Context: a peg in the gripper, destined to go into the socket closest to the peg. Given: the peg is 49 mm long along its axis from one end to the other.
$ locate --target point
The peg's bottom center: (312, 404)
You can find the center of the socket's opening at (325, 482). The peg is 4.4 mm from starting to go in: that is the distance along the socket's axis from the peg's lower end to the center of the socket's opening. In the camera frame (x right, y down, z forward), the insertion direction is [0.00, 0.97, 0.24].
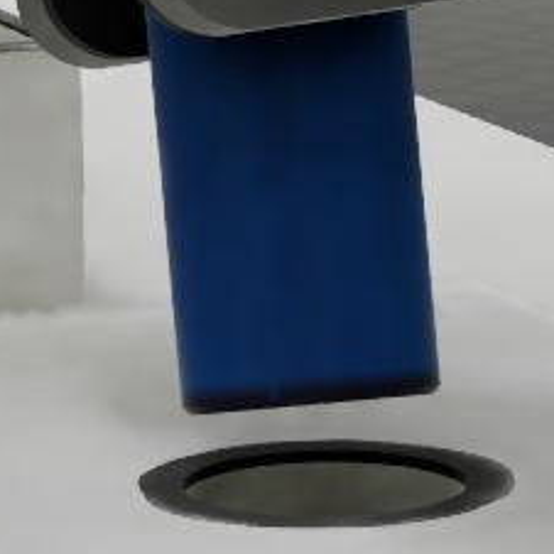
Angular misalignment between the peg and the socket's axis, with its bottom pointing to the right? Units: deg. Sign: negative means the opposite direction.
4
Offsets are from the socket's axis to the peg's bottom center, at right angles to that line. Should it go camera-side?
Yes.
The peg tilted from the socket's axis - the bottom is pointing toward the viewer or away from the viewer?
toward
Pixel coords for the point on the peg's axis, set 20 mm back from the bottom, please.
(281, 72)
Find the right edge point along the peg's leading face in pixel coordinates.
(441, 393)
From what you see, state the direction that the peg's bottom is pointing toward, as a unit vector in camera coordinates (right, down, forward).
[0.09, 1.00, 0.03]
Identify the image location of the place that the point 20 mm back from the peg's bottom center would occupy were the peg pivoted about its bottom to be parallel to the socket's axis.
(307, 74)
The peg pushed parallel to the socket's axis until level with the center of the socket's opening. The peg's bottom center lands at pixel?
(313, 475)
